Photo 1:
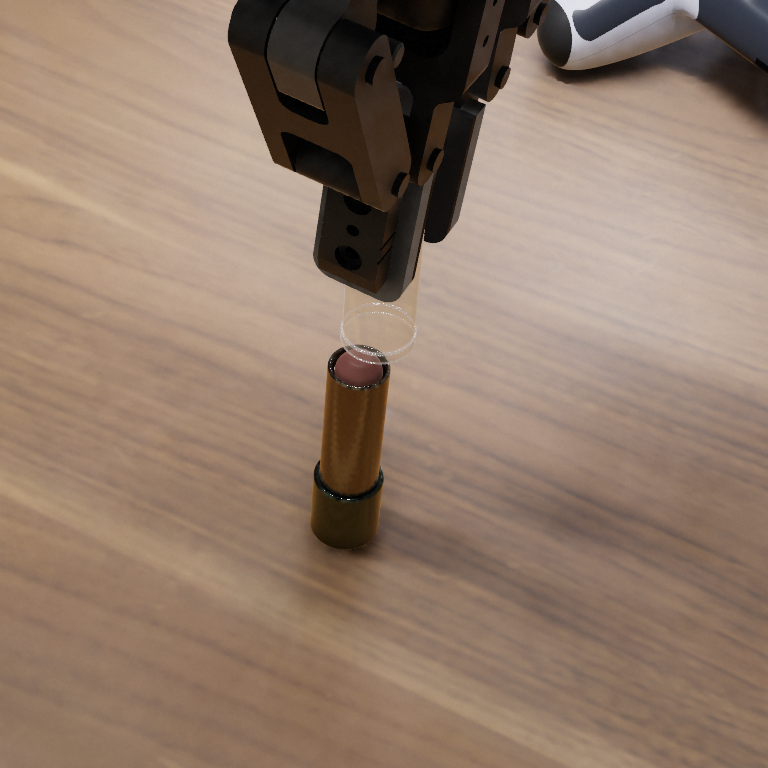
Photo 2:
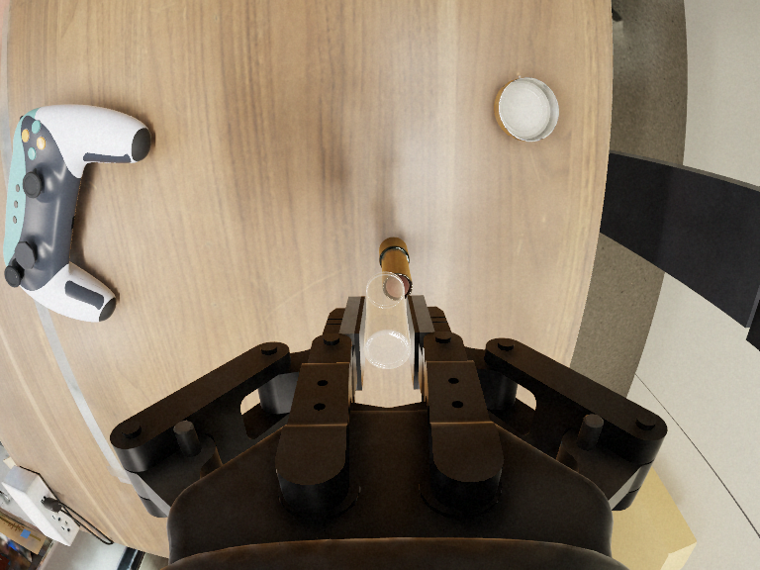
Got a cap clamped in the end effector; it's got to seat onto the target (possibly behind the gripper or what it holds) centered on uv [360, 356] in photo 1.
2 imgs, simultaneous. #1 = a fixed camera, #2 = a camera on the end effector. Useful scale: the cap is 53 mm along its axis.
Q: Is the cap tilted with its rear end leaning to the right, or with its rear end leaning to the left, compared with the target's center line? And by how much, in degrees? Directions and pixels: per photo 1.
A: 1.2 degrees left

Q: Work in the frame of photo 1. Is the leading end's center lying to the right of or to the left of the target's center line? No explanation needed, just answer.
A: right

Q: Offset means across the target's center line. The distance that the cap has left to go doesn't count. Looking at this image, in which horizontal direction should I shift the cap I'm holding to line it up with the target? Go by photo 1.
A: To the left.

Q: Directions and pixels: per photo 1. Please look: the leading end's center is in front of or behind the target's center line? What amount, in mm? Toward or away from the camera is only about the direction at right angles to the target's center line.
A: 5.1 mm behind

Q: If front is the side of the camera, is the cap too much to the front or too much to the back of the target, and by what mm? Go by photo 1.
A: Too much to the back, 5.1 mm.
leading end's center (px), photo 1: [378, 338]
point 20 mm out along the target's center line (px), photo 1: [366, 295]
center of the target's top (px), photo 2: [397, 289]
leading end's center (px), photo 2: [385, 288]
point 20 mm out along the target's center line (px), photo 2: [400, 308]
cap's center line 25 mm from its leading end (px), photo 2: [386, 314]
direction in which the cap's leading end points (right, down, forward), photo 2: [0.00, -0.42, 0.91]
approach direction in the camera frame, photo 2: [-0.01, -0.39, 0.92]
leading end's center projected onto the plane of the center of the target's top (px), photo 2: [385, 287]
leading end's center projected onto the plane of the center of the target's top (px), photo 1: [377, 343]

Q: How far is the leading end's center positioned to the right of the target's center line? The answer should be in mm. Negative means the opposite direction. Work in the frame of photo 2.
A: -6.1
